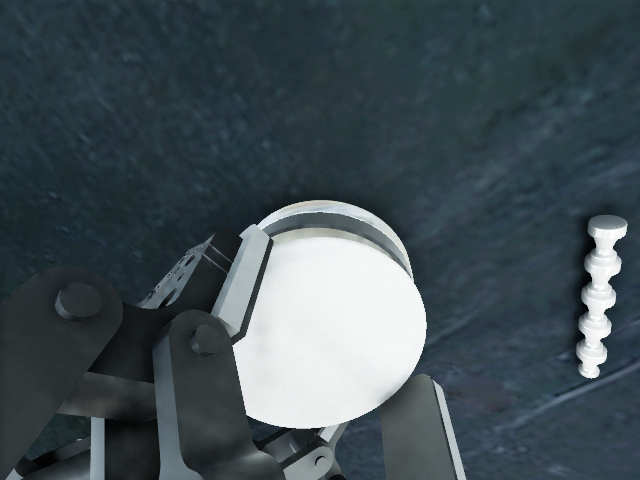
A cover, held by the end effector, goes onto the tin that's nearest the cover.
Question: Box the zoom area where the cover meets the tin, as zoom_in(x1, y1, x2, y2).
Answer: zoom_in(150, 80, 530, 460)
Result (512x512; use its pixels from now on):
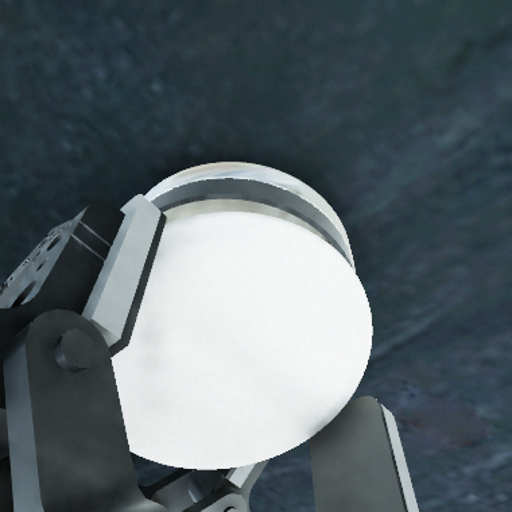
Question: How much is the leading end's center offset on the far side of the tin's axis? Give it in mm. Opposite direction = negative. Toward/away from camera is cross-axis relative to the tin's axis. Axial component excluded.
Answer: -5.2
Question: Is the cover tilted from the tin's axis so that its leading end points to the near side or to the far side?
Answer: far side
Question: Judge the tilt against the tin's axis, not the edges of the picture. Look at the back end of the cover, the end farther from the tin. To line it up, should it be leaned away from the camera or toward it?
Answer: Away
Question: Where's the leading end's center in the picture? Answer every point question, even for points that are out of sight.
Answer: [223, 350]
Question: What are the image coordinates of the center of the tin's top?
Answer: [230, 305]
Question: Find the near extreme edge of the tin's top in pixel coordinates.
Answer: [242, 193]
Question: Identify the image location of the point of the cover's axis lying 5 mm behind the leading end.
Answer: [225, 363]
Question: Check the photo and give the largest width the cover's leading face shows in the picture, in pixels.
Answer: 304
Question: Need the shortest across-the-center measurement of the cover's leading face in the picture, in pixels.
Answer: 249
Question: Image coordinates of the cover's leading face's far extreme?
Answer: [214, 462]
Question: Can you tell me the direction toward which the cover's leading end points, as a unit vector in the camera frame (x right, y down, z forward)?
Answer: [-0.12, -0.37, 0.92]
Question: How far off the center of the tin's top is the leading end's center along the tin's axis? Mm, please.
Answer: 22.4 mm
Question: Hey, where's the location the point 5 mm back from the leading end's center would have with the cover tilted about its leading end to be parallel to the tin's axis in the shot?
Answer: [221, 366]
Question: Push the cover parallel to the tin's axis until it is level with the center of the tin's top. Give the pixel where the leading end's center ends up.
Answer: [230, 291]
